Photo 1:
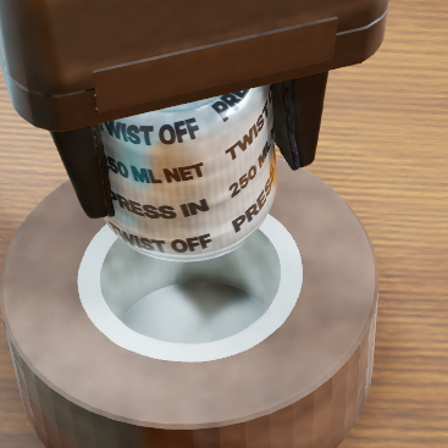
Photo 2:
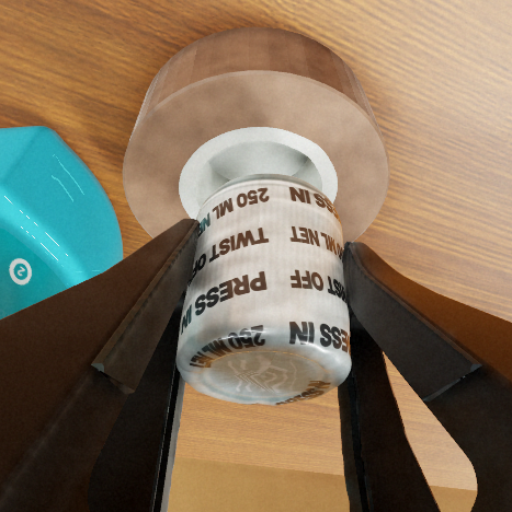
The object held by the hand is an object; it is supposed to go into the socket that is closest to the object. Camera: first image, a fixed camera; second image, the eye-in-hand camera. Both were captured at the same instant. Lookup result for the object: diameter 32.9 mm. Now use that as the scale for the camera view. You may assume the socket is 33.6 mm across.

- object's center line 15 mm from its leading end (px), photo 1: (182, 143)
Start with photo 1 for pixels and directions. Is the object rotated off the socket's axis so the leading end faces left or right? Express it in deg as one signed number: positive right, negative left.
1.3
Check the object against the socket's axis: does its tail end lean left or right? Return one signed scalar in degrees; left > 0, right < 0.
1.3
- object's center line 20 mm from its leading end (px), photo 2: (266, 294)
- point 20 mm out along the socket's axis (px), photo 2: (260, 249)
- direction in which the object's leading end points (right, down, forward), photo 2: [0.00, -0.70, 0.72]
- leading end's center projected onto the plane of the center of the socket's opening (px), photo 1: (191, 250)
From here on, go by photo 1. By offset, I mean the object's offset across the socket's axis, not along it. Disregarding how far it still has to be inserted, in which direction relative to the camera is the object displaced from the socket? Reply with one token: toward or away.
away
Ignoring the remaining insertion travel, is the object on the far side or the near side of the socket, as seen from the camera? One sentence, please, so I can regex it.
It is on the far side.
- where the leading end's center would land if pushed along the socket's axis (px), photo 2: (266, 176)
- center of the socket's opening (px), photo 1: (190, 273)
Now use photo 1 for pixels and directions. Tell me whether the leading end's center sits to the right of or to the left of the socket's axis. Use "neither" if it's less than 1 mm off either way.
neither
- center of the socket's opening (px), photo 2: (258, 192)
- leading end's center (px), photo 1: (188, 196)
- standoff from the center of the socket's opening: 0.0149 m
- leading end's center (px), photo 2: (268, 217)
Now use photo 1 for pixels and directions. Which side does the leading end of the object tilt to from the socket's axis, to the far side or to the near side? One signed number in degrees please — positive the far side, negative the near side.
6.4
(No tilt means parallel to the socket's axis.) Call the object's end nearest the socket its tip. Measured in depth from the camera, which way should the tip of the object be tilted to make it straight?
Toward the camera
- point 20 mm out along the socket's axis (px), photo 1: (185, 199)
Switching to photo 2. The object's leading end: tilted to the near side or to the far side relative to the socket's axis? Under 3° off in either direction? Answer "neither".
near side
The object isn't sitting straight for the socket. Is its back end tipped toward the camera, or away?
Away
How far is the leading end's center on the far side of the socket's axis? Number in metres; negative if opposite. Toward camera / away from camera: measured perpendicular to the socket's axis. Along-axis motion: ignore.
-0.0052
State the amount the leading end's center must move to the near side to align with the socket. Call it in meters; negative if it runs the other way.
-0.0052
